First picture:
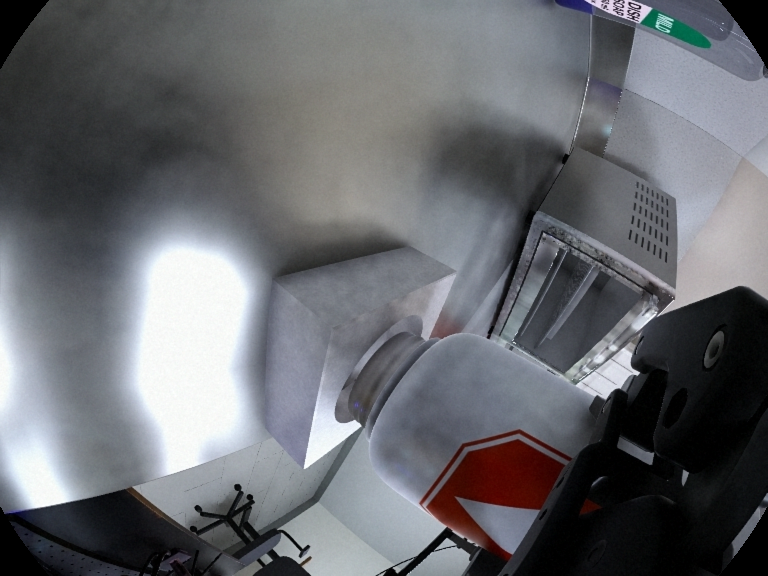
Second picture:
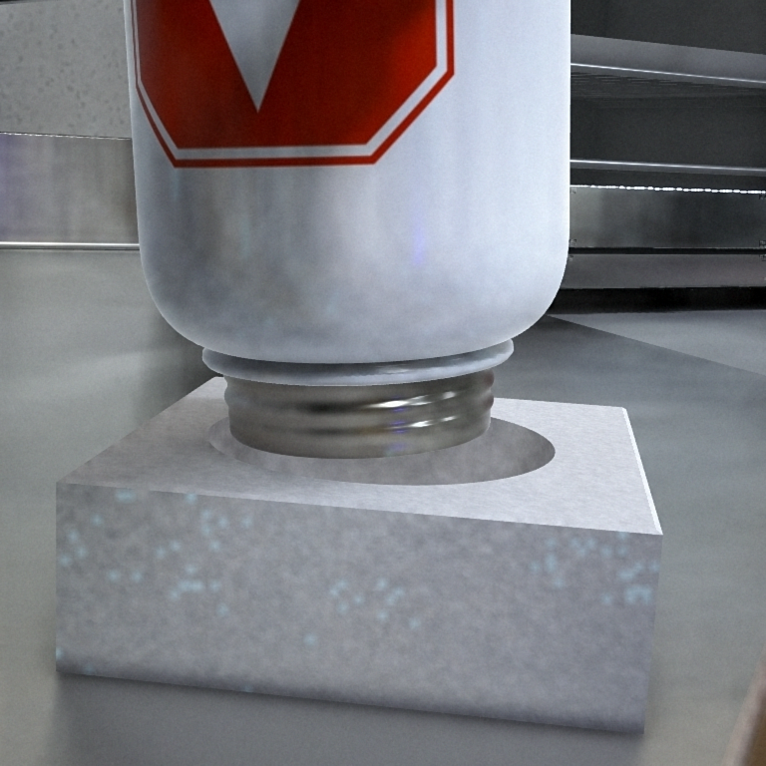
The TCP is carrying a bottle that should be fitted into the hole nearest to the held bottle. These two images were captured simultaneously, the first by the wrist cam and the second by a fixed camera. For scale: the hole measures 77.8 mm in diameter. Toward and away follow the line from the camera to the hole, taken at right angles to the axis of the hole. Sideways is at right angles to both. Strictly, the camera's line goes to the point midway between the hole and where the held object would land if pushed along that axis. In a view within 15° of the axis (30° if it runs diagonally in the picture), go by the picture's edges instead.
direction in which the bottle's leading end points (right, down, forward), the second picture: [0.03, 0.98, 0.20]
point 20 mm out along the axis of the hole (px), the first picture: (409, 392)
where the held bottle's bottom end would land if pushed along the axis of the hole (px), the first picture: (378, 371)
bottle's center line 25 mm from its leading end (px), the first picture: (419, 400)
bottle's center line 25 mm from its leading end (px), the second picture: (357, 313)
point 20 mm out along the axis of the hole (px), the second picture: (385, 350)
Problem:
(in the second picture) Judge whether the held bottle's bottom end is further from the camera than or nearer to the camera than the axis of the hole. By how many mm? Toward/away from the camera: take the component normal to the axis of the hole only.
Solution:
6 mm nearer
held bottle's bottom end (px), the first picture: (383, 375)
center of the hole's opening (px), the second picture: (381, 437)
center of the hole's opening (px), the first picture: (382, 372)
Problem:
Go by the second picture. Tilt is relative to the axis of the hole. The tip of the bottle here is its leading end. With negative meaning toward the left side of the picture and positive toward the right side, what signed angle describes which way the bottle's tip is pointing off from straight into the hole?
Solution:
+4°
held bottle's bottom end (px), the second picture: (360, 426)
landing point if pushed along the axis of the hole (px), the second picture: (359, 442)
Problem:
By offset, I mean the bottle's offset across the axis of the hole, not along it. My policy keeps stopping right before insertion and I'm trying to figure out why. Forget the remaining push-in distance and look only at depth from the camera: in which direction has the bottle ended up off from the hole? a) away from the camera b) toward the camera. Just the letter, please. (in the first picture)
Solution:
b
